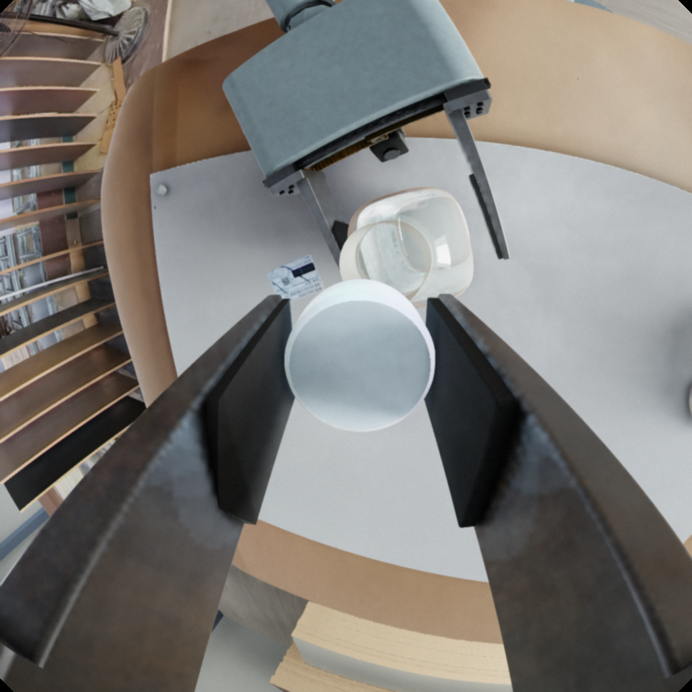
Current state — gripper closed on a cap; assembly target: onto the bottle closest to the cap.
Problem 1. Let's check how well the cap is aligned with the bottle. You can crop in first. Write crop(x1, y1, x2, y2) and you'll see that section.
crop(230, 170, 520, 460)
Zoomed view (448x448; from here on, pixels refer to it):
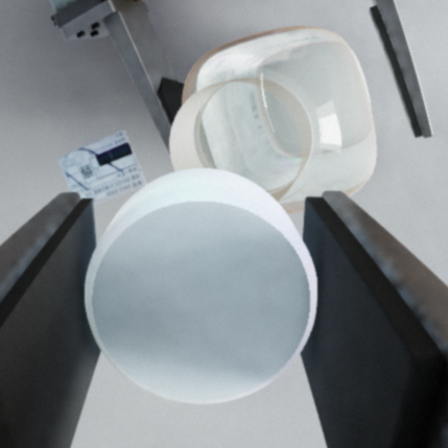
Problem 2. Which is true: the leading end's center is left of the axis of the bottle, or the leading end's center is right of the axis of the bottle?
Right
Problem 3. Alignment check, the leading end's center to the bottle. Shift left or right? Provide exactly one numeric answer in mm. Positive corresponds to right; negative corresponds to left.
-2.8
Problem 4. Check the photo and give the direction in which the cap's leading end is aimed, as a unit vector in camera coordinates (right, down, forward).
[0.05, -0.35, 0.94]
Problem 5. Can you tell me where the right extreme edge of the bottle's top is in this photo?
(302, 155)
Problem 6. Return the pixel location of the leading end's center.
(201, 264)
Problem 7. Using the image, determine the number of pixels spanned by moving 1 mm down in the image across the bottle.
4.1
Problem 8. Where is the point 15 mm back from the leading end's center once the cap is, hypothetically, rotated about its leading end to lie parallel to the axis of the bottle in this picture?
(173, 298)
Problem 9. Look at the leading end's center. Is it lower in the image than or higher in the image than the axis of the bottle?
Lower
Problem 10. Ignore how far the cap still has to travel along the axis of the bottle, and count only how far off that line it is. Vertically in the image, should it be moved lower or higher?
Higher
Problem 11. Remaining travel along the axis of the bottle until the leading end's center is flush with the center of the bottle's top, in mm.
32.1 mm
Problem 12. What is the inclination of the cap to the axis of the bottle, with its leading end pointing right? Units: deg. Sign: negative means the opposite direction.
-18
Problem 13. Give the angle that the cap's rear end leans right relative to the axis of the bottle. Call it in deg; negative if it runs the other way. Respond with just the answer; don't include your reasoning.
18
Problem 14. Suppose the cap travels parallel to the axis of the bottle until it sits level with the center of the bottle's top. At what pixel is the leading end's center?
(242, 216)
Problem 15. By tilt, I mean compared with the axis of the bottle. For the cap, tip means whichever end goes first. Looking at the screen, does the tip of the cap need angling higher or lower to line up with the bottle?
Higher
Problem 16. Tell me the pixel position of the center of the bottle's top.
(233, 149)
